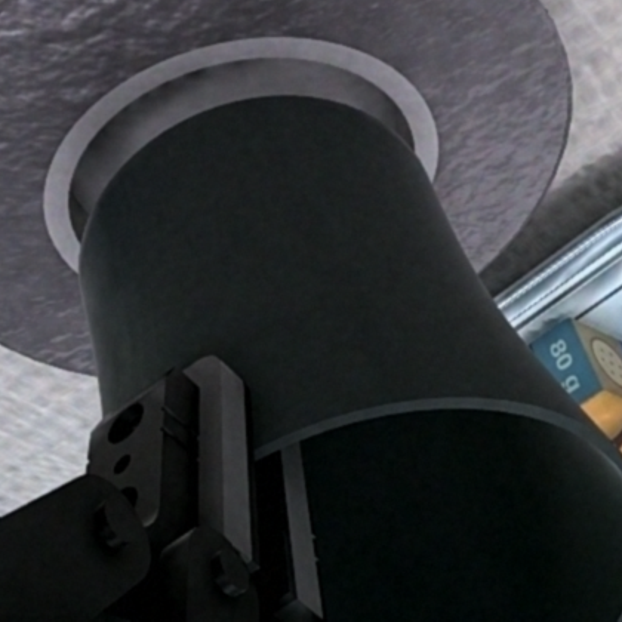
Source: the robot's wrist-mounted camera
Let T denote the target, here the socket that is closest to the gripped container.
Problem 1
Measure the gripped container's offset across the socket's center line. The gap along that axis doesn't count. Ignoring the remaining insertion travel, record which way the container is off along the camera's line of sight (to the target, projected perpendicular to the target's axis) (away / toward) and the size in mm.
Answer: Toward, 1 mm
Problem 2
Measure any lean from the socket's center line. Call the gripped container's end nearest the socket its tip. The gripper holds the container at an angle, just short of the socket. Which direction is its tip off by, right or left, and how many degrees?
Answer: Left, 4 degrees
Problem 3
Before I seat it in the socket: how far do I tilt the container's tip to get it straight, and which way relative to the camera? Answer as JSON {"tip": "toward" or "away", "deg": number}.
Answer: {"tip": "toward", "deg": 13}
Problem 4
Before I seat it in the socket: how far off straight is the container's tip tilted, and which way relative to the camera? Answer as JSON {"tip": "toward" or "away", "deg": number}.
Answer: {"tip": "away", "deg": 13}
